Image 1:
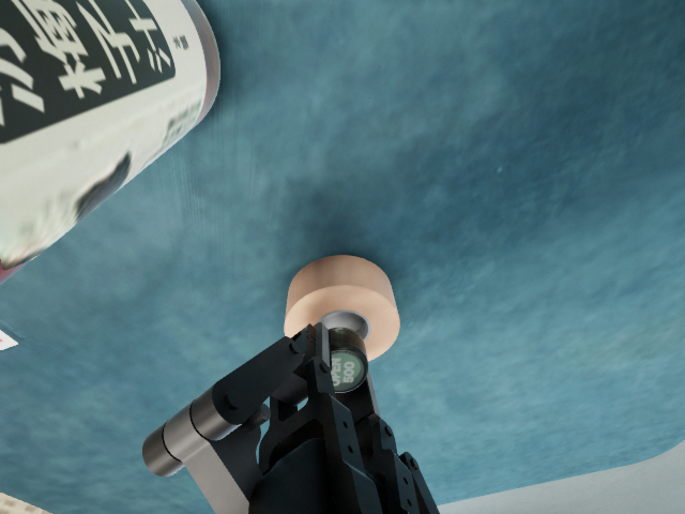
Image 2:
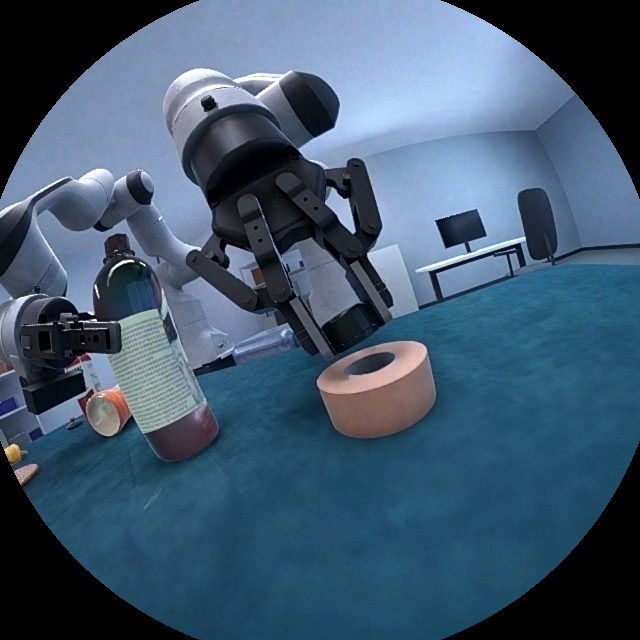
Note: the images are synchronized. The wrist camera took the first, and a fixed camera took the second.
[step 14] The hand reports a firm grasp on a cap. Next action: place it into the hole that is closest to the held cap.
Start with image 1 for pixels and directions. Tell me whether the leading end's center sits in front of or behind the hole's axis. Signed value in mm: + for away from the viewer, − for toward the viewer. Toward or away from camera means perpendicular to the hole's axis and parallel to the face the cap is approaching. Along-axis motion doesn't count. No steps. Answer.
-2

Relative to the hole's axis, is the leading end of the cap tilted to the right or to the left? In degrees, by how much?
left, 1 degree

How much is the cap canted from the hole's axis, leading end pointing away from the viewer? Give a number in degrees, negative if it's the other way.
15

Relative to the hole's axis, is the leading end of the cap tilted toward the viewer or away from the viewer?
away
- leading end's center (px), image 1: [339, 349]
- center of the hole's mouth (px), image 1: [342, 330]
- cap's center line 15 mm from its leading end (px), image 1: [340, 366]
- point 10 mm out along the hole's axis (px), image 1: [343, 343]
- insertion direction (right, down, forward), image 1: [-0.05, -0.57, 0.82]
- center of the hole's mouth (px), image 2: [370, 362]
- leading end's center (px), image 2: [358, 340]
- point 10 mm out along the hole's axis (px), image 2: [365, 348]
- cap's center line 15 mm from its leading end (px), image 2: [344, 319]
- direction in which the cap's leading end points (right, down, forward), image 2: [0.52, 0.85, -0.08]
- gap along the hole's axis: 16 mm
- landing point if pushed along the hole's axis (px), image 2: [366, 365]
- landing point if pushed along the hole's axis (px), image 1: [337, 328]

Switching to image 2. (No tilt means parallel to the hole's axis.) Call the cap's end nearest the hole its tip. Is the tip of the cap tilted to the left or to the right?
The tip is tilted to the right.
